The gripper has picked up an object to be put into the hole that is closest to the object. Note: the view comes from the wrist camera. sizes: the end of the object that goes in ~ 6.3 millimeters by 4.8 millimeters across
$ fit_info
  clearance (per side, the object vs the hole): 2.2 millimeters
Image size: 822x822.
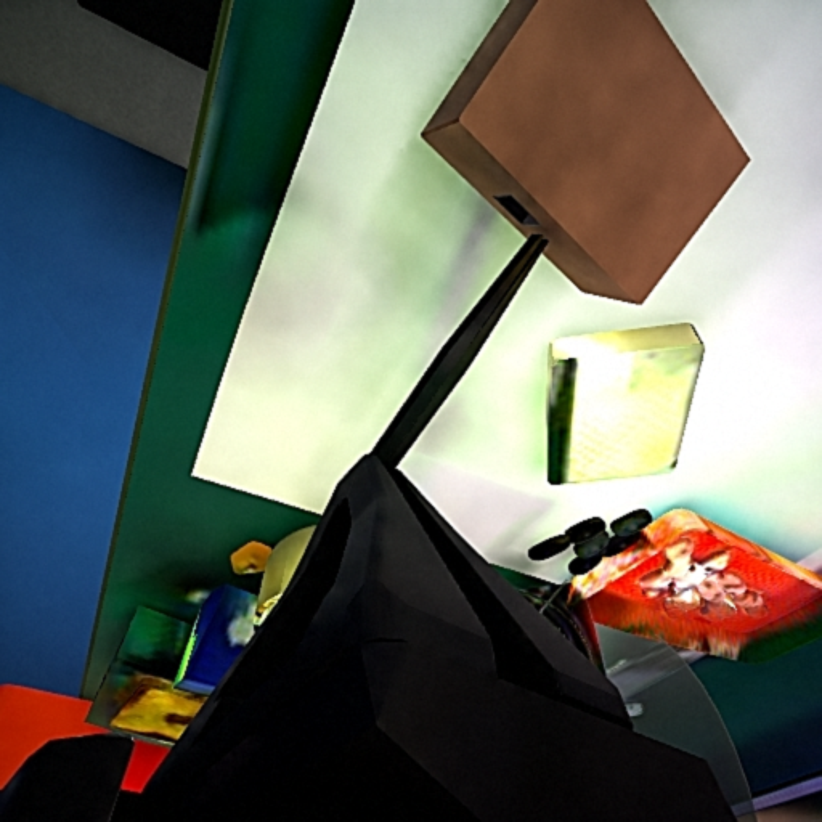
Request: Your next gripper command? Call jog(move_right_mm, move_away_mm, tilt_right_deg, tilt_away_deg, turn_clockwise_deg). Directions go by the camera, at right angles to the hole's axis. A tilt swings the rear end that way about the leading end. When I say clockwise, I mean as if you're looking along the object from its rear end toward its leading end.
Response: jog(-8.8, -0.6, 0, -1, 0)
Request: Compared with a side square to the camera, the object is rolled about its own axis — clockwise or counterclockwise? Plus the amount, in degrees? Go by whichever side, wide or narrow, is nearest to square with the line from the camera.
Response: Hard to tell from this view: probably between 45° clockwise and 14° clockwise. A closer look or another angle would help.
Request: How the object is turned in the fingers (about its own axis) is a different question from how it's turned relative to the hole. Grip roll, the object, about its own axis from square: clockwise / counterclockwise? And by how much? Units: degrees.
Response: Can't tell exactly from this view: probably between 16° clockwise and 14° counterclockwise. I'd look again from closer, or from another side.
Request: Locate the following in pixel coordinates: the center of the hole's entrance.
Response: [516, 210]
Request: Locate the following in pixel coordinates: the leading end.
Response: [540, 237]
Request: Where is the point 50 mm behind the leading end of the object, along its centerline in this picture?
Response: [427, 397]
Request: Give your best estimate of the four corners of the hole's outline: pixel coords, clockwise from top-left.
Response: [494, 197], [511, 196], [539, 224], [521, 223]
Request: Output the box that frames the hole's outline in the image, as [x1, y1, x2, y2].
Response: [494, 196, 539, 224]
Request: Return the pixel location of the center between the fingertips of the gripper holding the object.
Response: [369, 475]
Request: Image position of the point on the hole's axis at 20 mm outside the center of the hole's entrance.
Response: [469, 277]
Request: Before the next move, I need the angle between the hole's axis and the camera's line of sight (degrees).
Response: 73°
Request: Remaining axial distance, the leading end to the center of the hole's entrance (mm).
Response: 1.6 mm
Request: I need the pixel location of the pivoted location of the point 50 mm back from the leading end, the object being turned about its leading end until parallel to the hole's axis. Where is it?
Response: [426, 396]
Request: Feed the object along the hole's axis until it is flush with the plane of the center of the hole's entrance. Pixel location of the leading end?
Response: [544, 231]
